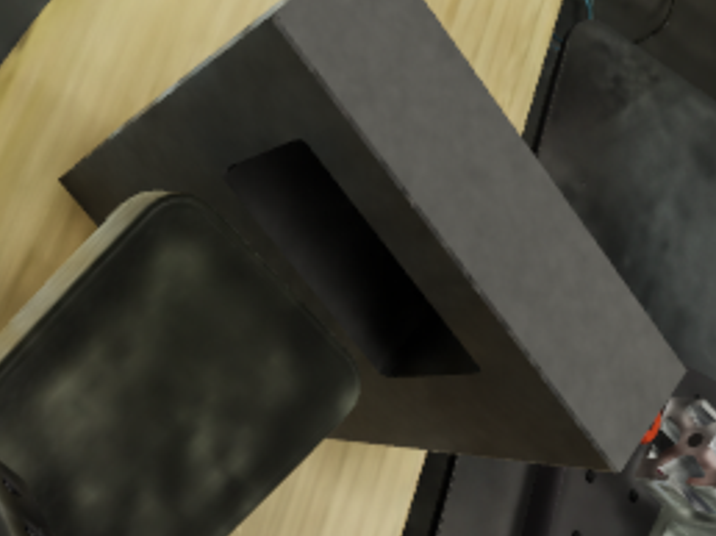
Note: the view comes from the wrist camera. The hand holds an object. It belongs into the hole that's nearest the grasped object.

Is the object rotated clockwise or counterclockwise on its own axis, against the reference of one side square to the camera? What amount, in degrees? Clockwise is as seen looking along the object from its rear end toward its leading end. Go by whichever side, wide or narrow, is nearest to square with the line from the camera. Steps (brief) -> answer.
Across its leading end, its midline runs from (181, 184) to (341, 355)
Square to the camera, that would run from (177, 189) to (351, 357)
So it's rolled about 15° clockwise
Answer: 15° clockwise
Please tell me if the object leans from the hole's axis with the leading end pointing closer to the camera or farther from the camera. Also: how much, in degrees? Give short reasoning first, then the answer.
If it were straight, the object would be seen about 64° from end-on
It's seen about 80° from end-on
Its rear end leans 80 - 64 = 16° farther from the camera, so its leading end points closer to the camera
Answer: 16° closer
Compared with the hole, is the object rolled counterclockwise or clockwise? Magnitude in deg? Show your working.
Across its leading end, its midline runs from (181, 184) to (341, 355)
Matched to the hole, that would run from (181, 184) to (341, 354)
So it's rolled about 1° counterclockwise
Answer: 1° counterclockwise
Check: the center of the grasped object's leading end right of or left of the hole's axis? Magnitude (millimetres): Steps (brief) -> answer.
Leading end at (263, 272), hole at (345, 269)
Gap along the axis ≈ 11.0 mm
Pushed straight in, it lands at (299, 235)
Its miss has a component of 56.7 px left
Scale that way ≈ 5.28 px/mm
Offset = 56.7 / 5.28 = 10.7 mm
Answer: 10.7 mm left
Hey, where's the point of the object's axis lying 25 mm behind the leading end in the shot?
(170, 368)
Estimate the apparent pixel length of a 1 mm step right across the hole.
5.3
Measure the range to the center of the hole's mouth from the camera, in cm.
16.7 cm
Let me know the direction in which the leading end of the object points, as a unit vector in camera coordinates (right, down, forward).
[0.70, -0.71, 0.10]
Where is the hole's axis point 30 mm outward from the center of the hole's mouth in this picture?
(243, 380)
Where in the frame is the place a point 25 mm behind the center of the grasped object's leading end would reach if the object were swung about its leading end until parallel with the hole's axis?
(174, 364)
